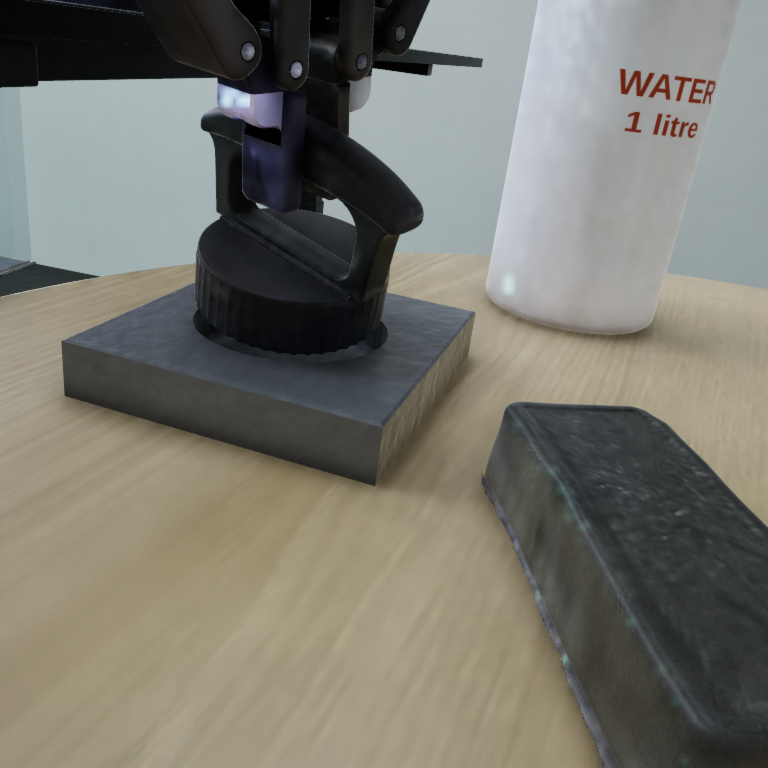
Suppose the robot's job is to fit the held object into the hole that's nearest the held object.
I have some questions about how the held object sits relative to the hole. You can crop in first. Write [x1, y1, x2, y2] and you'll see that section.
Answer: [90, 20, 500, 430]
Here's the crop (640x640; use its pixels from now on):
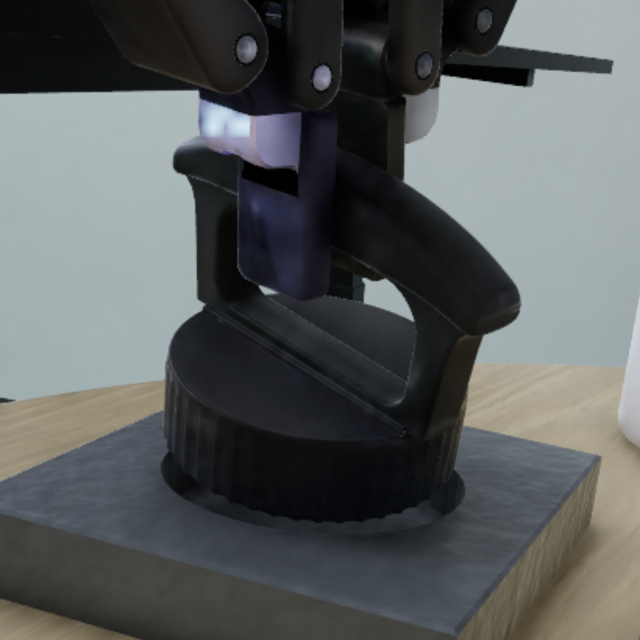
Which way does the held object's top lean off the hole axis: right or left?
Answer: right
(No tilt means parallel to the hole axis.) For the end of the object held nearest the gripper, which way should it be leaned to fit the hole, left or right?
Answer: left
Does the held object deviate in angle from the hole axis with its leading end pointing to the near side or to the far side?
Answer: far side
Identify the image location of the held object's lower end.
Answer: (312, 438)
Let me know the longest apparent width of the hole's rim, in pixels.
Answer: 305 px
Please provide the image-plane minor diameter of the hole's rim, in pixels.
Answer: 107 px
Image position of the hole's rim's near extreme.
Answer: (311, 533)
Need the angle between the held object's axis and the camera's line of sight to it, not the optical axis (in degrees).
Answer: 58°
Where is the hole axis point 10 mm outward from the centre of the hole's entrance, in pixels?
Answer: (318, 434)
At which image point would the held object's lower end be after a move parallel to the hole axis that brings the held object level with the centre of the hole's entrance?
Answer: (309, 474)
